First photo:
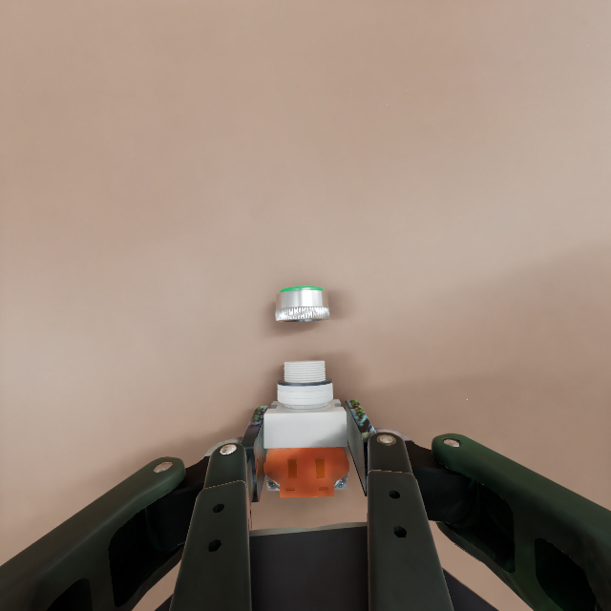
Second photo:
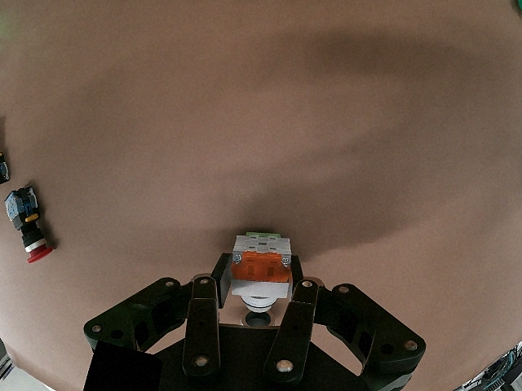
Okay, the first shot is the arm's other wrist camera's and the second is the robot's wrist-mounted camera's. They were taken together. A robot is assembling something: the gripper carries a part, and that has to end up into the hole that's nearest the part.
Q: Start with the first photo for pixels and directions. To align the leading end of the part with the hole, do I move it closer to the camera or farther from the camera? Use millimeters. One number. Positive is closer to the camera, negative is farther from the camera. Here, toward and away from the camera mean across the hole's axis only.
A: -2

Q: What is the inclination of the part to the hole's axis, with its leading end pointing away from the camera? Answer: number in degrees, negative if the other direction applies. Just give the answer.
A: +4

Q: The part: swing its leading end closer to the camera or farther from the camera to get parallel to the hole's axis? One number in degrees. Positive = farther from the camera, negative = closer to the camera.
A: -4
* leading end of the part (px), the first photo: (304, 361)
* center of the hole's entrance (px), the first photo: (302, 320)
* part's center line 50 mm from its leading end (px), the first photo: (307, 468)
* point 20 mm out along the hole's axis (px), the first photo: (304, 358)
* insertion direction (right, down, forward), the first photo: [-0.04, -0.99, 0.11]
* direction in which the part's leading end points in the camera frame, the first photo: [-0.03, -0.98, 0.18]
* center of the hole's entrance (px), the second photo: (258, 319)
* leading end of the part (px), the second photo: (258, 302)
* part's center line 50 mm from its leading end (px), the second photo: (262, 250)
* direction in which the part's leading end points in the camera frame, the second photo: [-0.05, 0.93, 0.36]
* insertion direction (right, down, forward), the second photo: [-0.04, 0.96, 0.29]
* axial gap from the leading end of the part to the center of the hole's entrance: 21 mm
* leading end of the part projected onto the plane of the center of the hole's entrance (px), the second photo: (258, 320)
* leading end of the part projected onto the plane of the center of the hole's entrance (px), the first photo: (302, 320)

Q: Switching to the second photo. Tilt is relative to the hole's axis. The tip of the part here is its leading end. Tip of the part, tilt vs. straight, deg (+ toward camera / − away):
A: -4°

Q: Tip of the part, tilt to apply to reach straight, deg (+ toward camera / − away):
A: 4°
